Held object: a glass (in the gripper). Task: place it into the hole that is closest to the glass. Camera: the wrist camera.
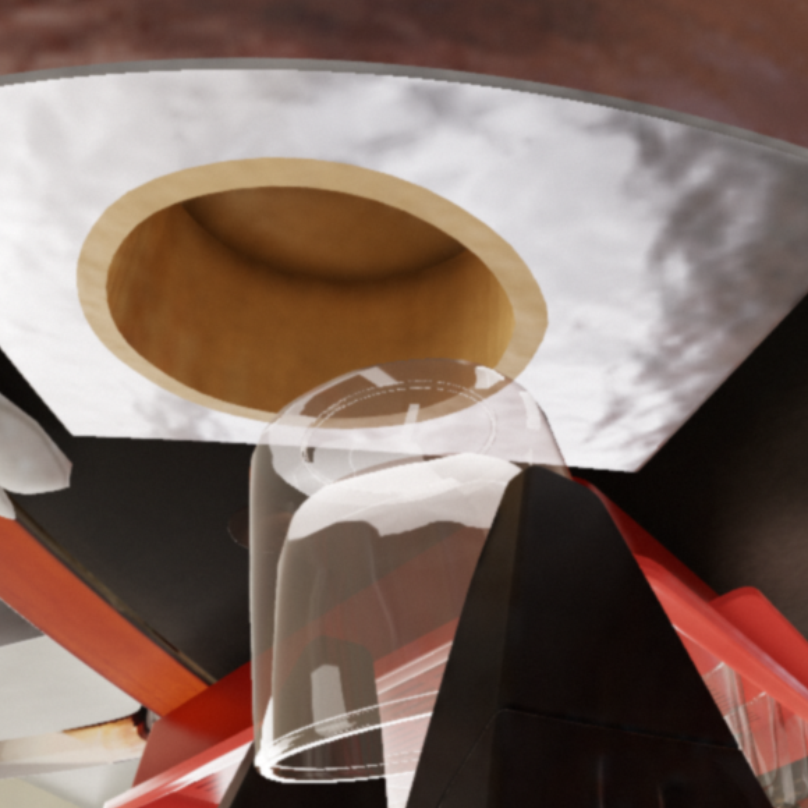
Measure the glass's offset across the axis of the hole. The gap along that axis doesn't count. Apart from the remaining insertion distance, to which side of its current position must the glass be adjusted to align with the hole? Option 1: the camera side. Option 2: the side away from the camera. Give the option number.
1
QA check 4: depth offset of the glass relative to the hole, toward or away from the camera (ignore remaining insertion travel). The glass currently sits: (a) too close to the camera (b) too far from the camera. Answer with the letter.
b
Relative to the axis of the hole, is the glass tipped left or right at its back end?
Right
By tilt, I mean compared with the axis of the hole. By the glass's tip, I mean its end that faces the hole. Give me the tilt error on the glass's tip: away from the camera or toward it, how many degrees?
Away from the camera, 9°
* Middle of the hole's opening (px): (305, 329)
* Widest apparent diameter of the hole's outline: 411 px
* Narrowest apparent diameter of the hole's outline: 228 px
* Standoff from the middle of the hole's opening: 6 mm
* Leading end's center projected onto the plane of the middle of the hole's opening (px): (405, 404)
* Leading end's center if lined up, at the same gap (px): (298, 367)
